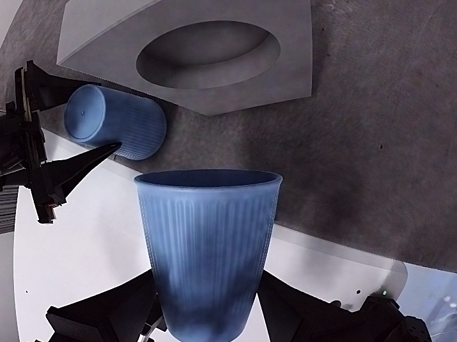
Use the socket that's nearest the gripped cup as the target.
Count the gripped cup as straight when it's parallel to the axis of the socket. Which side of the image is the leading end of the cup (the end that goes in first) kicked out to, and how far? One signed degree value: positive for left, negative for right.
-6°

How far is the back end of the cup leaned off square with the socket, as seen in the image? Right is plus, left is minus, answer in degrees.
-6°

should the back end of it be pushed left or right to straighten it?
right

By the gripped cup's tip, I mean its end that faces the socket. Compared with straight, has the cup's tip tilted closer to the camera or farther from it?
Closer to the camera.

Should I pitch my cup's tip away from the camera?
Yes.

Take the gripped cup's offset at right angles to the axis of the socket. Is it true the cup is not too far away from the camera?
No

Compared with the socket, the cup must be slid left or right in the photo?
Right

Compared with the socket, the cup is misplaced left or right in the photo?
Left

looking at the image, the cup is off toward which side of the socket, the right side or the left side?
the left side
